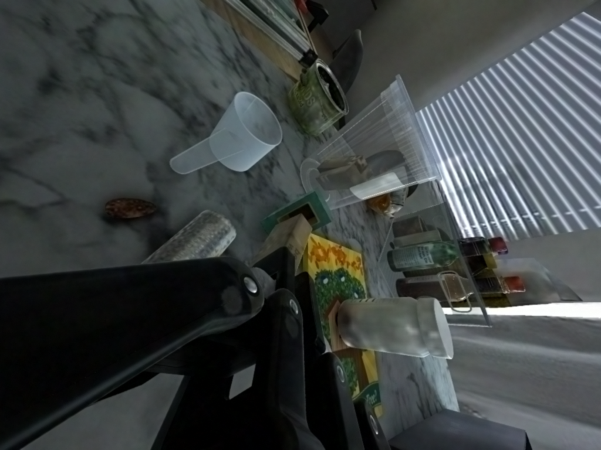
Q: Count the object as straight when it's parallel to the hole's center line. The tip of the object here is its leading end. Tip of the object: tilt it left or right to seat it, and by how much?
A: Left by 7.9°
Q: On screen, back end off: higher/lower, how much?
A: Lower, 19.9°
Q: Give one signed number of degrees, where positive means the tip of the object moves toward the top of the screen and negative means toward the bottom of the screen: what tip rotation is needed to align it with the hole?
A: -19.9
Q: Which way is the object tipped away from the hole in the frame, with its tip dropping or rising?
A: rising
